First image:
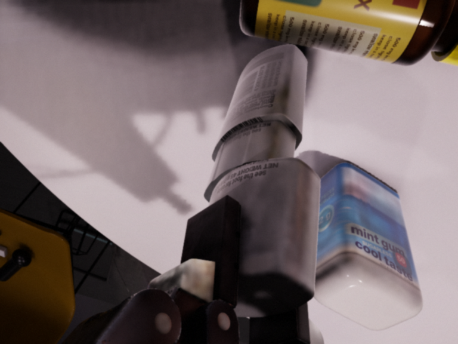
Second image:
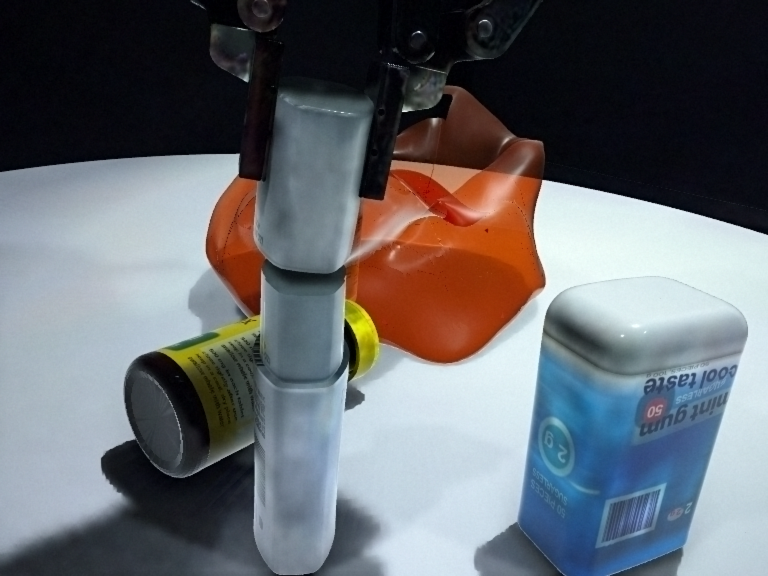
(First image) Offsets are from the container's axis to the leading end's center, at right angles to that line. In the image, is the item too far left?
No
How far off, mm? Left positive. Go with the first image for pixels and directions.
-7 mm
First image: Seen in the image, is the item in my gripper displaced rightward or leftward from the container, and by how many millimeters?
Rightward, 7 mm
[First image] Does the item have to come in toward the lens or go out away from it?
out
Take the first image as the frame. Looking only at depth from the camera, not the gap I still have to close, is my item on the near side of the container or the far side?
It's on the near side.
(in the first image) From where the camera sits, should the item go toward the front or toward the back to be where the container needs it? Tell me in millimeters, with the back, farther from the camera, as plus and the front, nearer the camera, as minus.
+8 mm
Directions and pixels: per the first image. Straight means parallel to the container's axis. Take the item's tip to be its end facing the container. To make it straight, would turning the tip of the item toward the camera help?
No
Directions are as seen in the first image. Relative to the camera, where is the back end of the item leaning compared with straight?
Away from the camera
